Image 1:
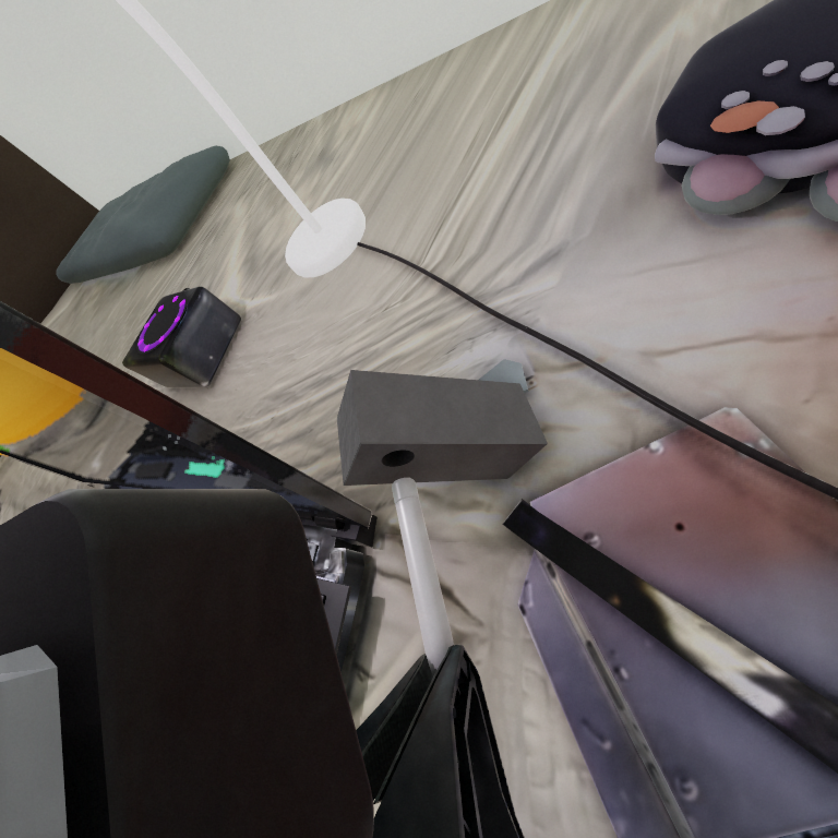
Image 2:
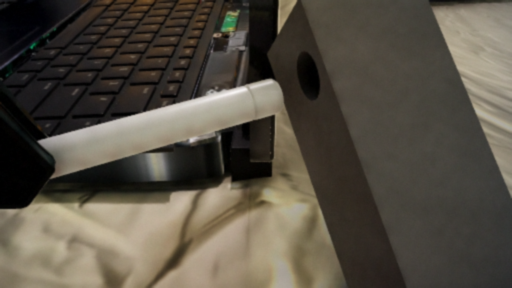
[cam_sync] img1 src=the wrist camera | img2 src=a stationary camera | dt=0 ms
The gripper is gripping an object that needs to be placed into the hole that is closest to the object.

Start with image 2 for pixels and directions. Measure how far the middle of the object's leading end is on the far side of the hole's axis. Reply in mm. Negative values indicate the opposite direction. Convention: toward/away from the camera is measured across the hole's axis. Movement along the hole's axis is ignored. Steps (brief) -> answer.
Image 2: leading end at [278, 94], hole at [307, 76]
Image 1: leading end at [402, 481], hole at [398, 458]
Let g be the gap along the axis, d the offset away from image 2's camera, and s the offset downward in image 2
s ≈ 3.2 mm
In image 2 it looks 9.6 mm out along the axis: 0.91 g + 0.41 d = 9.6
In image 1 it looks 0.1 mm across the axis (right is positive): -0.63 d + 0.78 s = 0.1
Solving: g = 8.8 mm, d = 3.8 mm
So: 3.8
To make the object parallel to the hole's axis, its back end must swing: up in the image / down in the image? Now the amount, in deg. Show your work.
Leading end at [278, 94]
50 mm back along its center line: [109, 141]
If it were straight, that would be at [107, 136]
The difference has a component of 5.6 px down in the image
At about 3.75 px/mm, that's 5.6 / 3.75 = 1.5 mm
Its back end leans asin(1.5 / 50) = 2° that way, so its leading end points up in the image
So: up, 2 deg
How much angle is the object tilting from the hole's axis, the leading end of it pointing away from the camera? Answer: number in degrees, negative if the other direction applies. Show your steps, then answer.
If it were straight, the object would be seen about 70° from end-on
It's seen about 70° from end-on
Its back end leans 70 - 70 = 0°
So: 0
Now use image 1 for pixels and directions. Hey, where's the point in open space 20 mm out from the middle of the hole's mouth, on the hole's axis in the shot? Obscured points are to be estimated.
[406, 501]
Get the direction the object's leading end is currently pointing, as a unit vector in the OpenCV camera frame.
[-0.22, -0.82, 0.52]
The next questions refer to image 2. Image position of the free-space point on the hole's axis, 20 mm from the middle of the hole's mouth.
[244, 91]
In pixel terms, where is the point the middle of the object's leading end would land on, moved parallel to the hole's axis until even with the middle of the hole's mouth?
[305, 88]
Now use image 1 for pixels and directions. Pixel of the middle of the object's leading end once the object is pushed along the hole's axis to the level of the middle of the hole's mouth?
[399, 463]
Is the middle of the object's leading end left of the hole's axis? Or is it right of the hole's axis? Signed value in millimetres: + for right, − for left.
0.1
